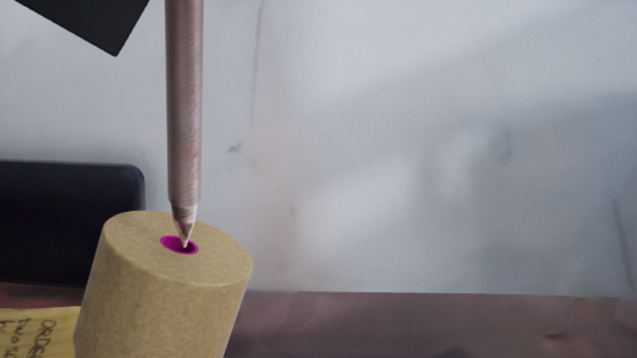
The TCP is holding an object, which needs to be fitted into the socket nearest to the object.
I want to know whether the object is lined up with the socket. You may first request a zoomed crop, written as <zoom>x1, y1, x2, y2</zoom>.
<zoom>90, 160, 240, 310</zoom>
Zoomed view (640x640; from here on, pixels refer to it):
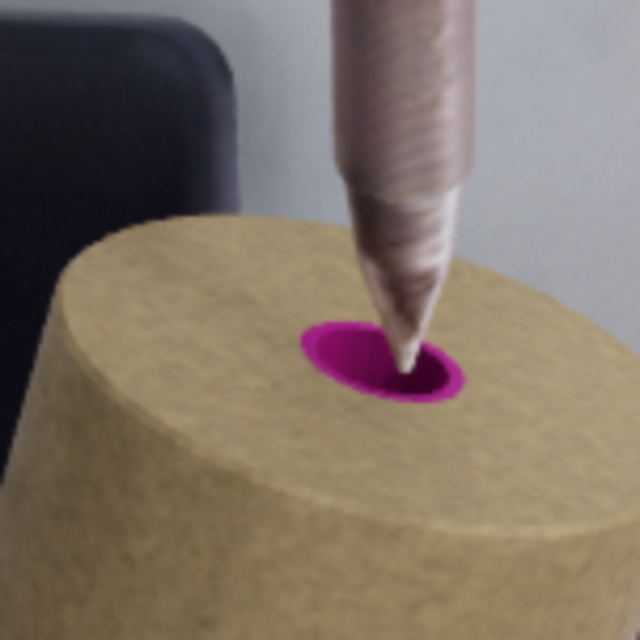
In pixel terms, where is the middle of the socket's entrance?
x=382, y=361
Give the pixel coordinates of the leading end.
x=404, y=368
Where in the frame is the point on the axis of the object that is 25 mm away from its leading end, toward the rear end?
x=404, y=108
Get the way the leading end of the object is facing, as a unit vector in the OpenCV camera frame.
[-0.10, 0.77, 0.64]
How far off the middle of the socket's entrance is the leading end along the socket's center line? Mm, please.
3 mm
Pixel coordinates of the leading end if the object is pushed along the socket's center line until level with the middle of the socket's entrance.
x=391, y=409
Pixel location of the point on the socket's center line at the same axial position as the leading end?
x=395, y=321
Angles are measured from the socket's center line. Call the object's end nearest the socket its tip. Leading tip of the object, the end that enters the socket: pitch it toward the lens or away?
Toward the lens
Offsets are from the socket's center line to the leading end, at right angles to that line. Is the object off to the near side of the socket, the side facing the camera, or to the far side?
near
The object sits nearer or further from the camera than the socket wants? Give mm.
Nearer, 8 mm.
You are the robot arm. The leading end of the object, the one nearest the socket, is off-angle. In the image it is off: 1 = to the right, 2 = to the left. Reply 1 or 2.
1
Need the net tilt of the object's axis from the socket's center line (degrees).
24 degrees
